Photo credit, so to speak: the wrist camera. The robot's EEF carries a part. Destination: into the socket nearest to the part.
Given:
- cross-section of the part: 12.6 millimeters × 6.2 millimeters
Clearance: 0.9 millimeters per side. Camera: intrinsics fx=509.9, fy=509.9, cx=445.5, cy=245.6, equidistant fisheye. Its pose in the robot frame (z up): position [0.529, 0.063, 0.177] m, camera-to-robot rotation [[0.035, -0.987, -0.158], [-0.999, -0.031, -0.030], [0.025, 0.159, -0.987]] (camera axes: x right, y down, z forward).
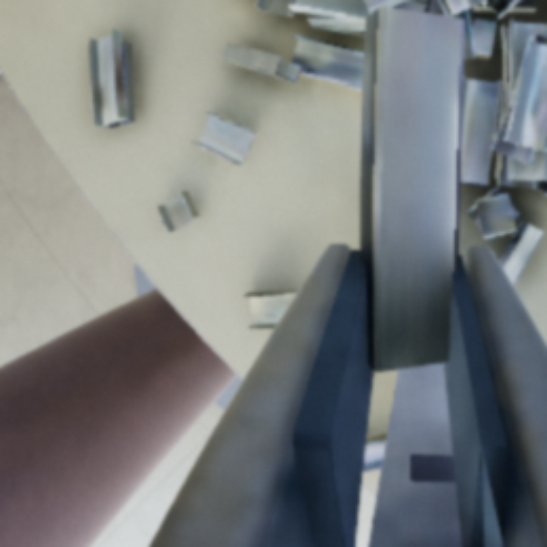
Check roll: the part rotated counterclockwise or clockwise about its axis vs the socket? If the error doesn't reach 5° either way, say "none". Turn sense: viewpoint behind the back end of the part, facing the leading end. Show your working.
Across its leading end, its midline runs from [368, 364] to [447, 353]
Matched to the socket, that would run from [366, 357] to [452, 359]
So it's rolled about 26° counterclockwise
=> Counterclockwise
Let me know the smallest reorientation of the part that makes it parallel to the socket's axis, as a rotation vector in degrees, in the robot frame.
[0, 0, -1]
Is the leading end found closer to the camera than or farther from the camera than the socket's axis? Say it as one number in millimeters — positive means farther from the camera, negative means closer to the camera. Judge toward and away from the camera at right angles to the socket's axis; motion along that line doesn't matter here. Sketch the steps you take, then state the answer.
Leading end at [409, 359], socket at [454, 468]
Gap along the axis ≈ 19.2 mm
Pushed straight in, it lands at [407, 467]
Its miss has a component of 0.9 px closer to the camera
Scale that way ≈ 3.39 px/mm
Offset = 0.9 / 3.39 = 0.3 mm
=> -0.3
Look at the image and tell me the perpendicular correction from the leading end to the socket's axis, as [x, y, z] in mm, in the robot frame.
[0.0, -7.5, -0.1]
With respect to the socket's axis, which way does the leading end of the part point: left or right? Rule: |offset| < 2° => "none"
none
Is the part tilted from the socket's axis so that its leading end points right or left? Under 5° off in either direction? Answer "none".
none
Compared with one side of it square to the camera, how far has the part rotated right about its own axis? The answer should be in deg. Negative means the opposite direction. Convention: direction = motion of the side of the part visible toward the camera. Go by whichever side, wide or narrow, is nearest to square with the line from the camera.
+23
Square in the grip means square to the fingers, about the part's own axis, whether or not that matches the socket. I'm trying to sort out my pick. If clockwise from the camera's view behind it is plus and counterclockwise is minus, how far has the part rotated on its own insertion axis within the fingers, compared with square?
-23°
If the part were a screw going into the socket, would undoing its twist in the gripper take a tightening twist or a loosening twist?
It would take a tightening twist of 23 degrees.
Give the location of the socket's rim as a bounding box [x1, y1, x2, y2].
[408, 454, 501, 482]
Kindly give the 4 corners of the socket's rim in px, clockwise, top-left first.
[410, 454], [496, 455], [501, 482], [408, 481]
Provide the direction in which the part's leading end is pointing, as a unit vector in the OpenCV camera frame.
[-0.02, 0.99, 0.15]
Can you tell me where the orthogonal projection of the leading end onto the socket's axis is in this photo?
[460, 360]
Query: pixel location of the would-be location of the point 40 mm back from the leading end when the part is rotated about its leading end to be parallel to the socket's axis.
[418, 77]
